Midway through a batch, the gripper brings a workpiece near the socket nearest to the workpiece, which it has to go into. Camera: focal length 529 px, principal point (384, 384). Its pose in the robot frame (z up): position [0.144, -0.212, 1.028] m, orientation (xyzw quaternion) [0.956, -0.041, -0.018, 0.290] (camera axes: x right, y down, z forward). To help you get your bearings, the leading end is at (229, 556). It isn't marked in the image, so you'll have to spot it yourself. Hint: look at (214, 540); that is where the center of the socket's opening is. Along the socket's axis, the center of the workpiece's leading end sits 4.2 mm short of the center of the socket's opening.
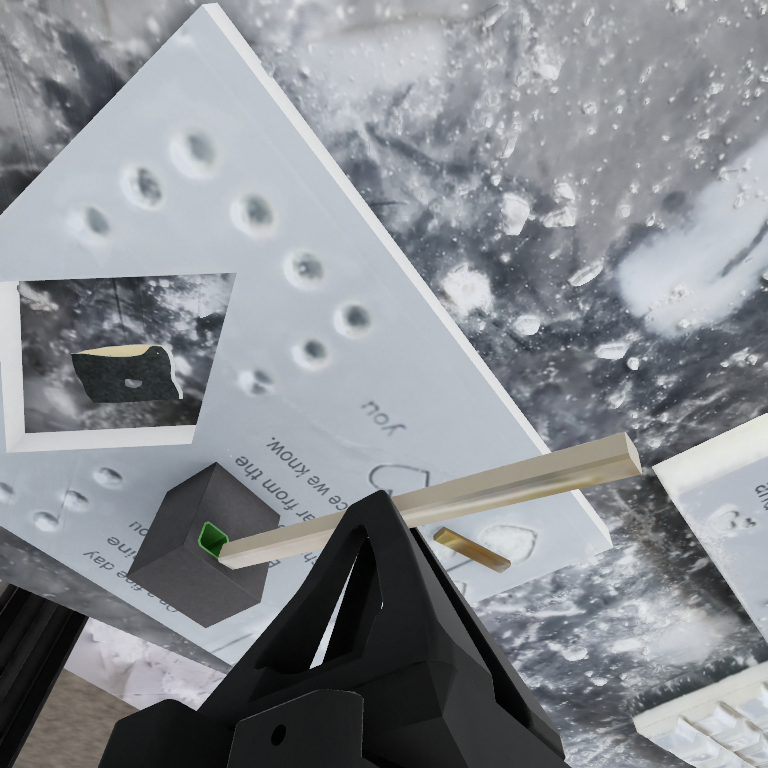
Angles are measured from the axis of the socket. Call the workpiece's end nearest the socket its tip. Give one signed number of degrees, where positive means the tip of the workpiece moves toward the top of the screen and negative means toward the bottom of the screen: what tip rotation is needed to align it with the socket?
-8
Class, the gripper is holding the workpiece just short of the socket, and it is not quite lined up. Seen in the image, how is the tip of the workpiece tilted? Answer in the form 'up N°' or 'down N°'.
up 8°
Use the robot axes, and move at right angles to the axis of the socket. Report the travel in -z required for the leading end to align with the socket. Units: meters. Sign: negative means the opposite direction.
0.0055
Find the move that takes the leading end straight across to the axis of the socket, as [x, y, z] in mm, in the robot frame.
[-3.3, 5.5, -5.5]
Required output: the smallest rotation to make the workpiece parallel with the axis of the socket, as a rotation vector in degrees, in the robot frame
[-7, 12, 0]
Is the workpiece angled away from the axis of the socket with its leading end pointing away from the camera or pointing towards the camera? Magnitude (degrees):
12° away
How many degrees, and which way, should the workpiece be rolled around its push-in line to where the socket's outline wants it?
6° clockwise.
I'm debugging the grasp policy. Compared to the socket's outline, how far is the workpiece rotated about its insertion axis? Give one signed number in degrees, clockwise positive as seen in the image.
-6°
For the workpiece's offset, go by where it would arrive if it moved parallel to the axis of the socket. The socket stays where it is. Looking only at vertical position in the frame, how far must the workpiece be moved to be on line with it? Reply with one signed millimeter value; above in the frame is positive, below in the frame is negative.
+8.4 mm
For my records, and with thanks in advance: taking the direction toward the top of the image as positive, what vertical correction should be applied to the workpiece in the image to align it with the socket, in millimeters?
+8.4 mm
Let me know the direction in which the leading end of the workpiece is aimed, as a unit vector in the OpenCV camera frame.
[-0.78, 0.33, 0.53]
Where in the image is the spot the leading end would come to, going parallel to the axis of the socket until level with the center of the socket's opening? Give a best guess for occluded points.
(221, 560)
